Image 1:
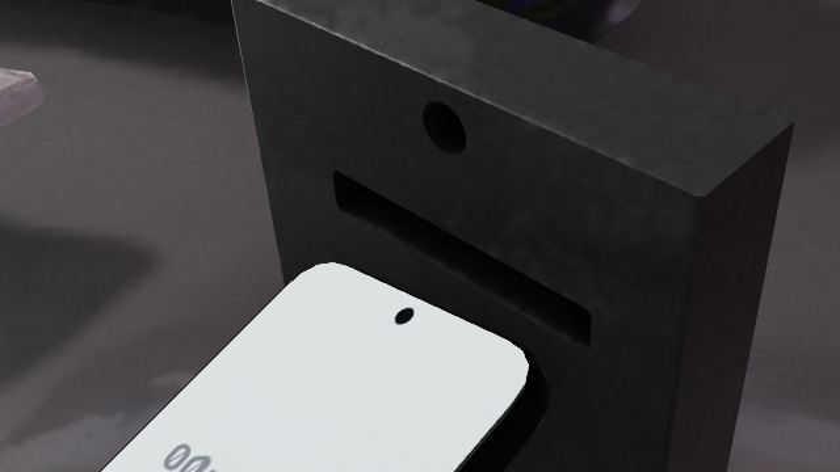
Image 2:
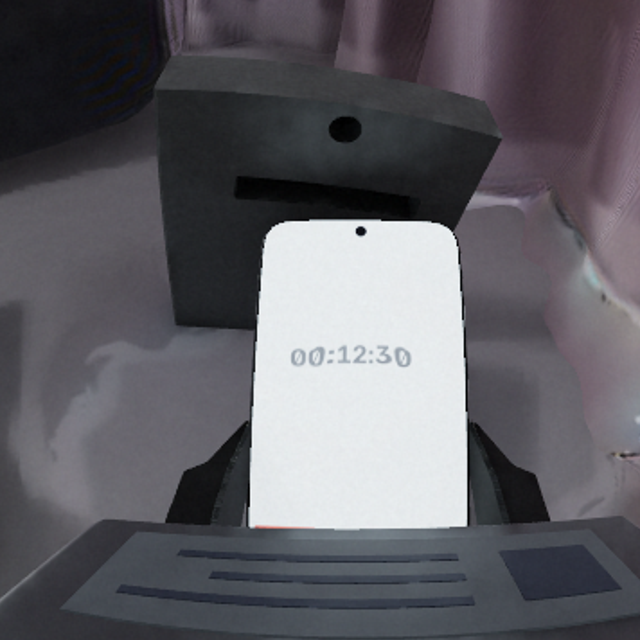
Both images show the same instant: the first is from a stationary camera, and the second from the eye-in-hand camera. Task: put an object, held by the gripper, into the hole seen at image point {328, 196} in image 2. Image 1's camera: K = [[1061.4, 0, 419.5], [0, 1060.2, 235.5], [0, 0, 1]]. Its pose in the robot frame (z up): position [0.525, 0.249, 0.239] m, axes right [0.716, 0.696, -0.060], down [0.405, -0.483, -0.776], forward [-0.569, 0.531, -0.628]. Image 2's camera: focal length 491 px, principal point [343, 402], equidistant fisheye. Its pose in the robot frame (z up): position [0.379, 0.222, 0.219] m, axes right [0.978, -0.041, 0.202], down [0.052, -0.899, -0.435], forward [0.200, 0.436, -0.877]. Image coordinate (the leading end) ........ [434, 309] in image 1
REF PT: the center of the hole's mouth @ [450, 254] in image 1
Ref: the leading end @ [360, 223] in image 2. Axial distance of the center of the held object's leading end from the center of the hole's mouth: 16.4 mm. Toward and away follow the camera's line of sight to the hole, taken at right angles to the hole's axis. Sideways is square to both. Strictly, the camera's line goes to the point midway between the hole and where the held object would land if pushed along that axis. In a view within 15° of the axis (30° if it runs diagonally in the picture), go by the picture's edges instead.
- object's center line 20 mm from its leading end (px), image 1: [365, 384]
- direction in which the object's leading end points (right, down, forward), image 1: [0.65, -0.68, 0.34]
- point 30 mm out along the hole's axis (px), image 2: [330, 251]
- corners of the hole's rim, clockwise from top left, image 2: [234, 175], [422, 199], [413, 219], [232, 198]
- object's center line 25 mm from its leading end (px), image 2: [360, 285]
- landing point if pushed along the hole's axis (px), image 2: [358, 195]
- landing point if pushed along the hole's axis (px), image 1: [490, 267]
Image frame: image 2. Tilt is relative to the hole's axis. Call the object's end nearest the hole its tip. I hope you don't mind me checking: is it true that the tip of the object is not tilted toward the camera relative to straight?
No
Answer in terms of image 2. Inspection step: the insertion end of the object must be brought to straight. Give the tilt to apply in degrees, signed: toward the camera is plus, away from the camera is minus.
-16°
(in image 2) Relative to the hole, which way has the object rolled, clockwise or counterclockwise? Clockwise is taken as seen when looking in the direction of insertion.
counterclockwise
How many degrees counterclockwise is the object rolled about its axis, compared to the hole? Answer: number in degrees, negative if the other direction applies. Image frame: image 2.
14
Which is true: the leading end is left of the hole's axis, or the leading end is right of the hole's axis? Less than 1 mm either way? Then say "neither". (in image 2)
right
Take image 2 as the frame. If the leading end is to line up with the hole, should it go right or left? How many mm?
11.4 mm left
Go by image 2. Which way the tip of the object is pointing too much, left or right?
It points too much to the right.
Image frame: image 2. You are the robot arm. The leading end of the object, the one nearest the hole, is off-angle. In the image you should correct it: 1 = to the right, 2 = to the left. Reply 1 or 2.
2
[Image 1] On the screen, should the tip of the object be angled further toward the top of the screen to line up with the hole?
No
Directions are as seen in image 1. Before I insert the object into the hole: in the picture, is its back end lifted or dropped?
Dropped
